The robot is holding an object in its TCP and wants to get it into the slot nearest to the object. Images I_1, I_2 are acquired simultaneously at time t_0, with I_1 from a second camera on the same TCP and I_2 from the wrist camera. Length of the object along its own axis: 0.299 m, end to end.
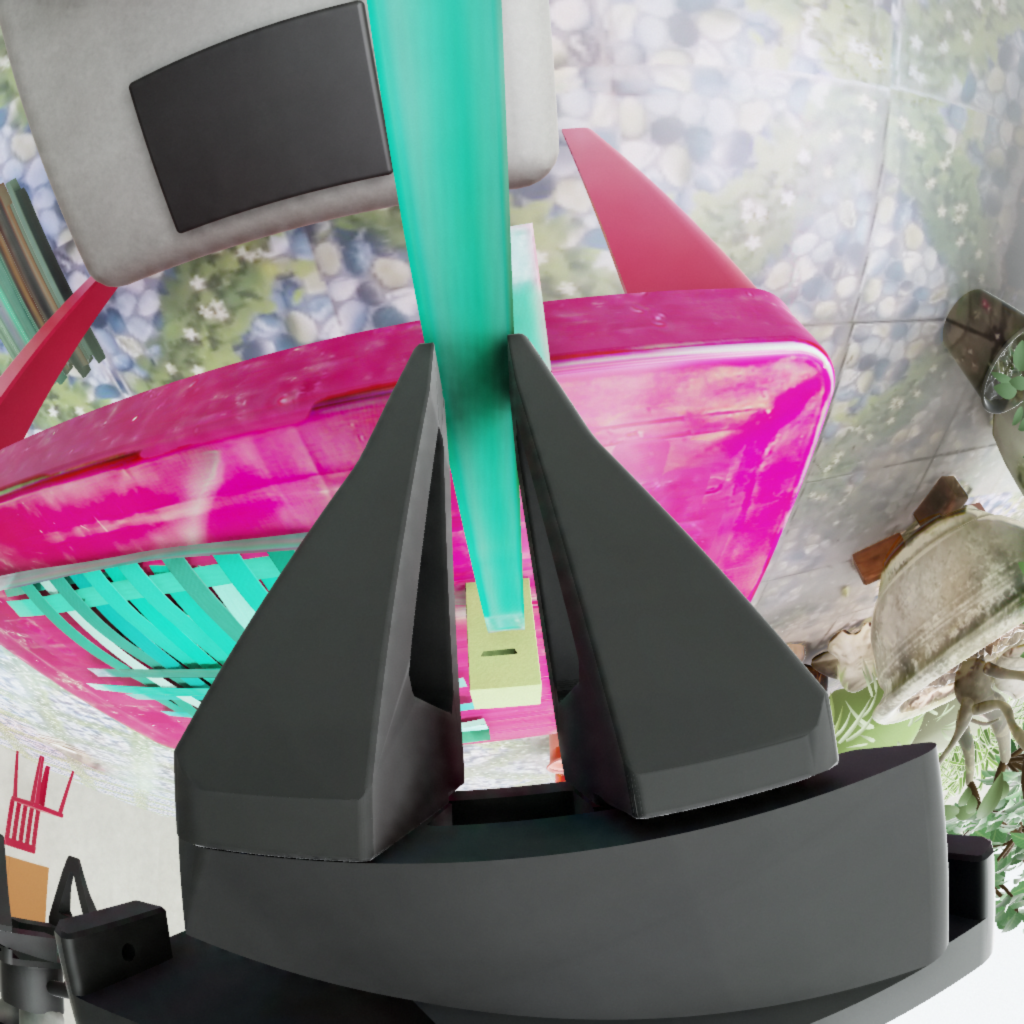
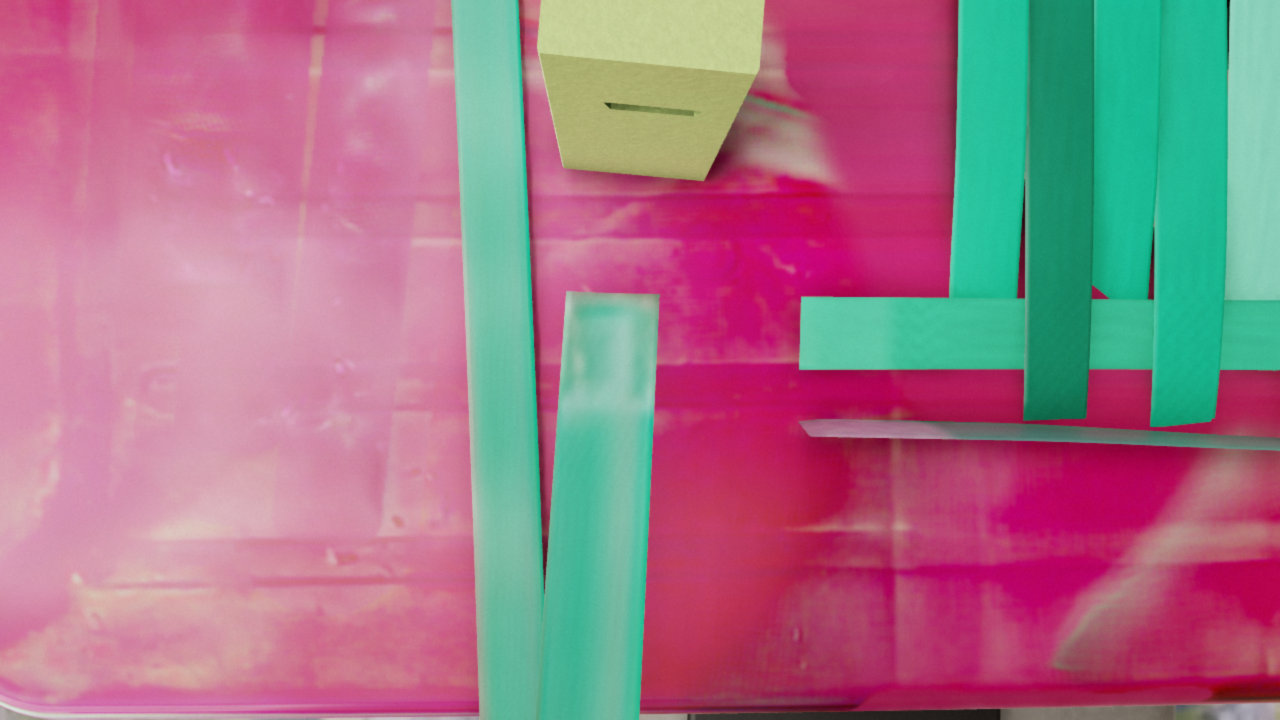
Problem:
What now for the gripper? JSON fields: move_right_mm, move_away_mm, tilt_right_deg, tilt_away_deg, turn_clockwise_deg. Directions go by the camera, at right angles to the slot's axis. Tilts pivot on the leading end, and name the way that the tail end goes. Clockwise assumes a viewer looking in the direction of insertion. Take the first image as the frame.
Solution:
{"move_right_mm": -4.3, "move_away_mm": 6.1, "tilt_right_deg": 1, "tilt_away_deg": 9, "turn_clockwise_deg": 0}
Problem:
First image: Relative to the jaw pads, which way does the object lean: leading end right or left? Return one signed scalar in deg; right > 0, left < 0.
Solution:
0
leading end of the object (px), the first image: x=506, y=631
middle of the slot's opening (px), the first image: x=498, y=652
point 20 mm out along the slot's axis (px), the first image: x=496, y=633
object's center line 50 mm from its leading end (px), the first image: x=500, y=583
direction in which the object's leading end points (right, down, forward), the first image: [0.03, 0.52, 0.85]
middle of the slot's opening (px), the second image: x=652, y=109
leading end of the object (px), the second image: x=613, y=291
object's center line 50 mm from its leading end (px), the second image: x=592, y=605
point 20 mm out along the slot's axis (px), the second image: x=643, y=222
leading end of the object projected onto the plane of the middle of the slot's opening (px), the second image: x=629, y=94
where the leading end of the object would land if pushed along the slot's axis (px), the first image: x=509, y=663
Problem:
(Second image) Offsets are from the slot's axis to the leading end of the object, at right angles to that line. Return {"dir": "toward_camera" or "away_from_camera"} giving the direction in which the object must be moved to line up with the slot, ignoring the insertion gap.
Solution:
{"dir": "away_from_camera"}
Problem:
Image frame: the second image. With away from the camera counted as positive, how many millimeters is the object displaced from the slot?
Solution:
-6 mm
